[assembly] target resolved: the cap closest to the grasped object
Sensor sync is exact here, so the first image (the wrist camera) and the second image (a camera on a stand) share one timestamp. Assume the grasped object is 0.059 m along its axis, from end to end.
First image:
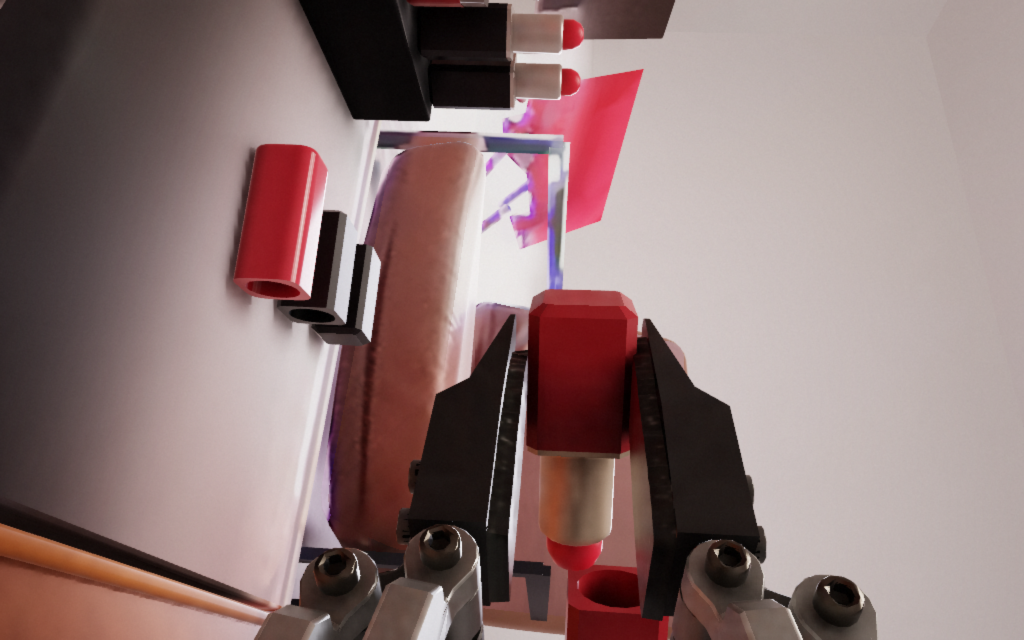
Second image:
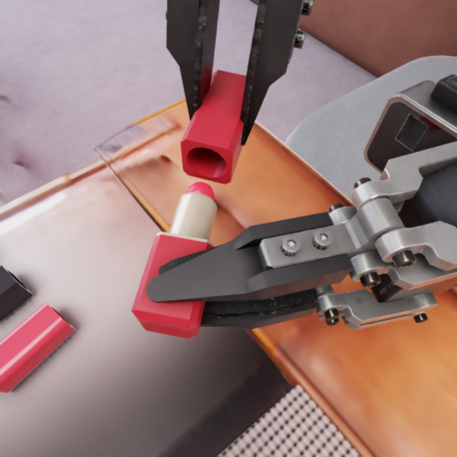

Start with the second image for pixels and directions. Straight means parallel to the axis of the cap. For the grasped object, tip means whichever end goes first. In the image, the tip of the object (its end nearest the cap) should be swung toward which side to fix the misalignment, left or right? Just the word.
right
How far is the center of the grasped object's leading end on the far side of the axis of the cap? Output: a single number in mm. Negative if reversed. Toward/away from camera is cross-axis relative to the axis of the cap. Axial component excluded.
9.1
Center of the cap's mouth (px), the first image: (615, 587)
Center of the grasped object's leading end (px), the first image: (573, 565)
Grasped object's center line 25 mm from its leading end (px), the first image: (577, 457)
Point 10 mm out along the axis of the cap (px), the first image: (618, 544)
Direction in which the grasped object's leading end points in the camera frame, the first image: [-0.01, 0.97, 0.23]
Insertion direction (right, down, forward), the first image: [-0.03, 0.99, 0.14]
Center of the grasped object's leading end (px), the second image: (202, 185)
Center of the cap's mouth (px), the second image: (206, 163)
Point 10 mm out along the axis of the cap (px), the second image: (199, 182)
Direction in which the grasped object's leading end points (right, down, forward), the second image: [0.17, -0.85, 0.50]
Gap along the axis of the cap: 4.3 mm
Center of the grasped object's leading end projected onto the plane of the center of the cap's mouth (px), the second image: (205, 178)
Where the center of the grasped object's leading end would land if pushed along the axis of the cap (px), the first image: (572, 584)
